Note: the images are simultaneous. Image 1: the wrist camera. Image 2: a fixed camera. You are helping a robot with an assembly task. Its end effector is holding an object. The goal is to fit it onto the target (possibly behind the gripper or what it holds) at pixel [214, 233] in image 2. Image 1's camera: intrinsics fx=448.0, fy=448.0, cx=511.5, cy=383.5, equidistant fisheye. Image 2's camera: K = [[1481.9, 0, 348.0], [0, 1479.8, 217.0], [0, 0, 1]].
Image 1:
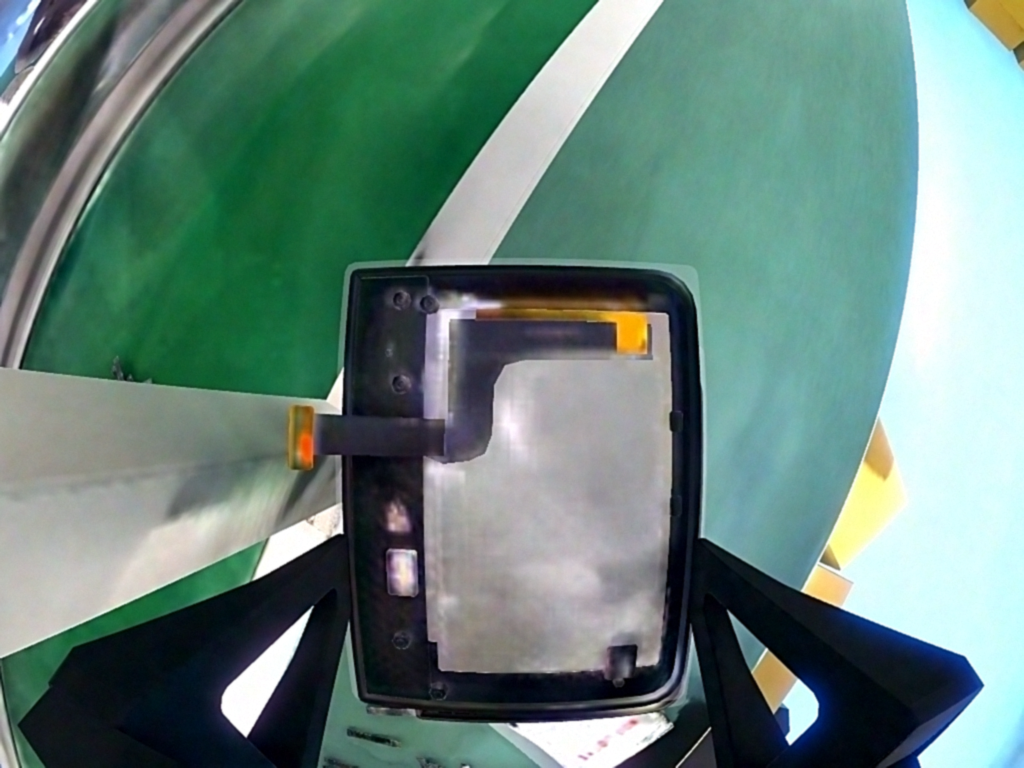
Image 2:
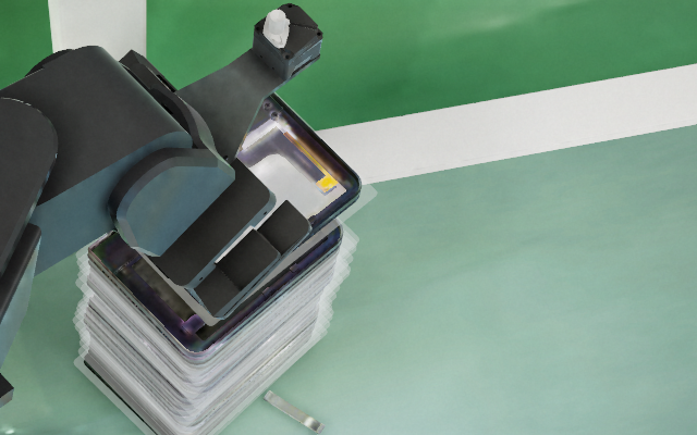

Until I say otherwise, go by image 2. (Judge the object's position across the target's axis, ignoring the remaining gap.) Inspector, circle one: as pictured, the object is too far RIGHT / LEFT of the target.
Right
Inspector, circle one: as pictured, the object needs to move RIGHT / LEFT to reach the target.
Left
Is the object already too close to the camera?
No
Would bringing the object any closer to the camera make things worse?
No
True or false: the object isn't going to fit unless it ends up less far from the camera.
True
